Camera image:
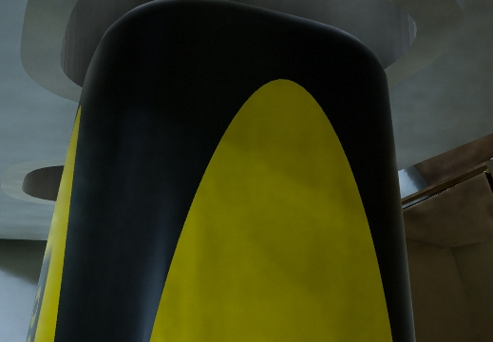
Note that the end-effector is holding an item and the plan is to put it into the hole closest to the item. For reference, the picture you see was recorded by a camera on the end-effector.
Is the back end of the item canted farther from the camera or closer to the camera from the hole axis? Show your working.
If it were straight, the item would be seen about 66° from end-on
It's seen about 64° from end-on
Its back end leans 66 - 64 = 2° closer to the camera, so its leading end points farther from the camera
Answer: closer
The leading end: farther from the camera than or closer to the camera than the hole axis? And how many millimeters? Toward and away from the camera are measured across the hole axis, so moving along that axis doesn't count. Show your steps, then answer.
Leading end at [231, 50], hole at [230, 58]
Gap along the axis ≈ 0.2 mm
Pushed straight in, it lands at [231, 48]
Its miss has a component of 10.3 px closer to the camera
Scale that way ≈ 5.06 px/mm
Offset = 10.3 / 5.06 = 2.0 mm
Answer: 2.0 mm closer
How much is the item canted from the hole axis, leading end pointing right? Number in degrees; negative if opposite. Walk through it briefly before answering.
Leading end at [231, 50]
10 mm back along its center line: [224, 169]
If it were straight, that would be at [232, 170]
The difference has a component of 8.4 px left
At about 13.05 px/mm, that's 8.4 / 13.05 = 0.6 mm
Its back end leans asin(0.6 / 10) = 3° that way, so its leading end points right
Answer: 3
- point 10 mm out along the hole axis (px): [231, 174]
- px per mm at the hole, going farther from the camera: 4.9
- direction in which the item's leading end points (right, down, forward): [0.05, -0.96, 0.28]
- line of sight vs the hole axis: 66 deg
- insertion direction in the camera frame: [-0.01, -0.97, 0.24]
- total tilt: 4 deg
